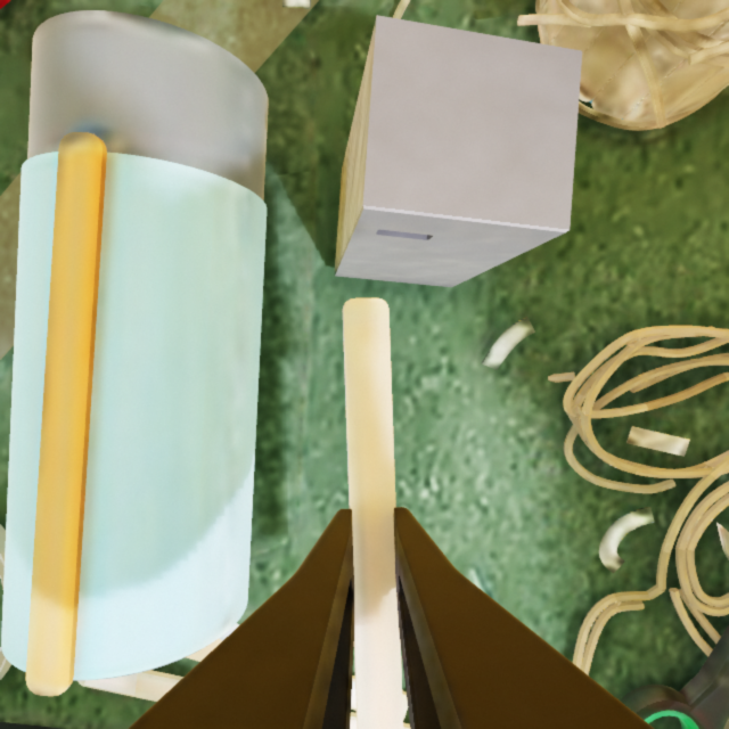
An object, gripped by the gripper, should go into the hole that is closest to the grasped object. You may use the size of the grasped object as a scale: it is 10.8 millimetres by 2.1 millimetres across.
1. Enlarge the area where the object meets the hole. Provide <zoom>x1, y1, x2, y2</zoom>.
<zoom>180, 160, 520, 500</zoom>
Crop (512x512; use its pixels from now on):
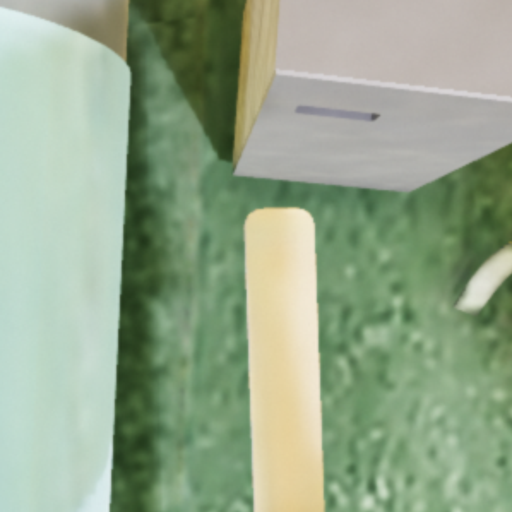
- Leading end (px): (278, 209)
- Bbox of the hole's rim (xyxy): [293, 105, 381, 121]
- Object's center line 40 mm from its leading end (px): (287, 466)
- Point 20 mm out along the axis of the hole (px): (327, 239)
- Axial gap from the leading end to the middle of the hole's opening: 16.1 mm
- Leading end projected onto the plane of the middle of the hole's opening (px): (286, 105)
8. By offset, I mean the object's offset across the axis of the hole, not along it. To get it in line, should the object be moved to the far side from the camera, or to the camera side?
To the far side from the camera, 2.6 mm.
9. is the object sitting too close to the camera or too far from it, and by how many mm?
too close to the camera, 2.6 mm
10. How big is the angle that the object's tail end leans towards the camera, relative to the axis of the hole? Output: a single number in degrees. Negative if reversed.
0
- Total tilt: 6°
